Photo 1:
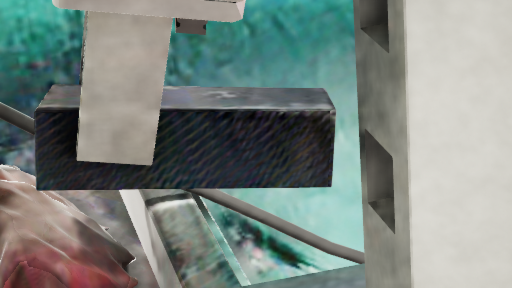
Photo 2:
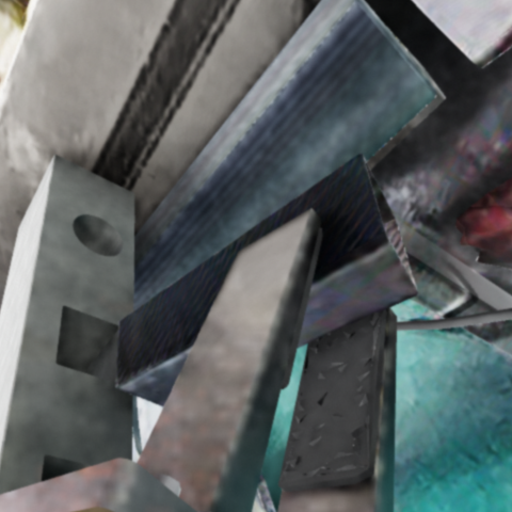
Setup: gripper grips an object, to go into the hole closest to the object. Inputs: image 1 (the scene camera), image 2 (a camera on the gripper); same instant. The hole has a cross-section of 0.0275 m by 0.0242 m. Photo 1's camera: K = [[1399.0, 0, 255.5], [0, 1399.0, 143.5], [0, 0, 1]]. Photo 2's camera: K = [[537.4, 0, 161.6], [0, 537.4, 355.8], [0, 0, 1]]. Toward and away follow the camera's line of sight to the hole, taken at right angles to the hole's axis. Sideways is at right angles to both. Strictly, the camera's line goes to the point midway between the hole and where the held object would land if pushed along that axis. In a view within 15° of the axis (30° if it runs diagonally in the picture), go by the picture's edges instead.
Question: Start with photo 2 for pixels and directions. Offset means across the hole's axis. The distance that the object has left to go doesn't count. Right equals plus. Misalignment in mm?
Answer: 18.2 mm

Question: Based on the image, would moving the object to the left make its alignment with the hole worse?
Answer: No

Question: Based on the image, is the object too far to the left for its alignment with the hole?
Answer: No

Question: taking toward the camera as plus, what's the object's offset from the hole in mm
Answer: +3.4 mm

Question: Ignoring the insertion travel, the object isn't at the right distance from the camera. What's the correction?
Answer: Move it farther from the camera.

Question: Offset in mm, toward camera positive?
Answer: 3.4 mm

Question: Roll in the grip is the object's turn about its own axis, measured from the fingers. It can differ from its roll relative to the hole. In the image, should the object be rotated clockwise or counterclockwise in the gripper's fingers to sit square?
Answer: clockwise

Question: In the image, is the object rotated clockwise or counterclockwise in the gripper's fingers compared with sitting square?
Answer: counterclockwise

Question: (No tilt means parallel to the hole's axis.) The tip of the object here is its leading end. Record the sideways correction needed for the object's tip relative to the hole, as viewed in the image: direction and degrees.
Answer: Right, 14.0°

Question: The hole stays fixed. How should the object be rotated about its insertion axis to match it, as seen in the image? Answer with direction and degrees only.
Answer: clockwise 3.1 degrees

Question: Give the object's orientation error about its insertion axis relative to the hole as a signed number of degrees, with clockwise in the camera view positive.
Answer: -3.1°
